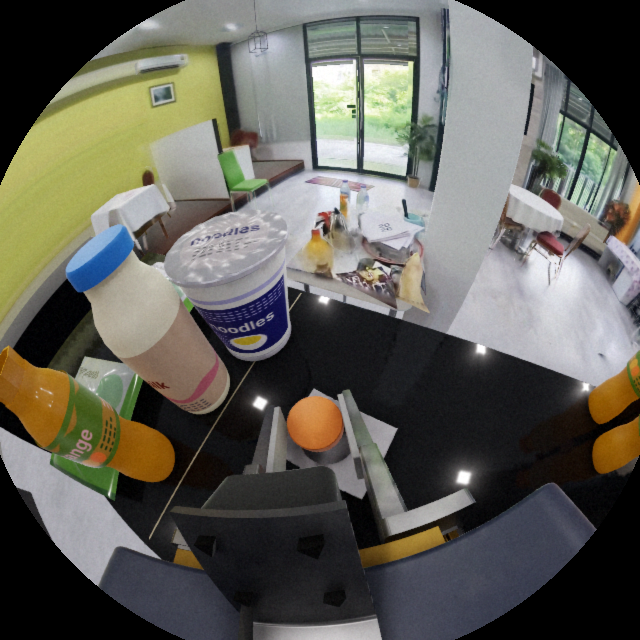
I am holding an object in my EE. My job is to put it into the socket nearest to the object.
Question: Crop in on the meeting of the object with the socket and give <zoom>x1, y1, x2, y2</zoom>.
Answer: <zoom>260, 370, 390, 500</zoom>
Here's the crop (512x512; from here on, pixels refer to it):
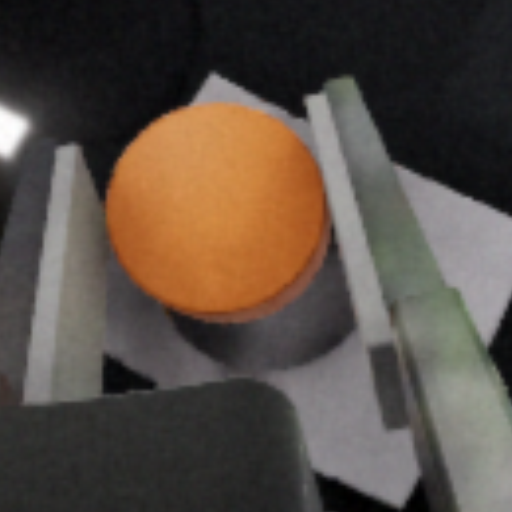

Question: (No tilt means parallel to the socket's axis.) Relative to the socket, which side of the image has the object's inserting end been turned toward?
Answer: Right

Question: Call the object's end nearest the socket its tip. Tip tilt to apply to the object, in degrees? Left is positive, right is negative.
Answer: +4°

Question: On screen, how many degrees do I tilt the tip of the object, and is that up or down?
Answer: 5°, down

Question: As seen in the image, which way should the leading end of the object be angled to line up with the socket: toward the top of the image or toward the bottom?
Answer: bottom

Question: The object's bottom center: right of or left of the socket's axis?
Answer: Left

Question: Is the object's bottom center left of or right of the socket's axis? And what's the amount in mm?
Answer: Left, 5.7 mm

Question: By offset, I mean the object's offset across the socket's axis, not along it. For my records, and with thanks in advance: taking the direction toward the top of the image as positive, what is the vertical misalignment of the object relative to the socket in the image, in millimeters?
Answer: +5.6 mm

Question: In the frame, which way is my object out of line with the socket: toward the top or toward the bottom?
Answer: top
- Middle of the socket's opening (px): (265, 264)
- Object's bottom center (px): (228, 225)
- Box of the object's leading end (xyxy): [129, 129, 330, 322]
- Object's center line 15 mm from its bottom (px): (216, 208)
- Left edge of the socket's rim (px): (154, 264)
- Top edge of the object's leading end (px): (227, 129)
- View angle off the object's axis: 11 degrees
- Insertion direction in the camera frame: [0.05, 0.64, 0.77]
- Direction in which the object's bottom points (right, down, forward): [0.11, 0.57, 0.82]

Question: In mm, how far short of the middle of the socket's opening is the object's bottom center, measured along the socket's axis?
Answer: Unclear when looking along the axis: probably 0 to 16 mm. A side view would settle it.
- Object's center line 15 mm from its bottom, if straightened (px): (222, 200)
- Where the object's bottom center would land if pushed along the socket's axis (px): (230, 232)
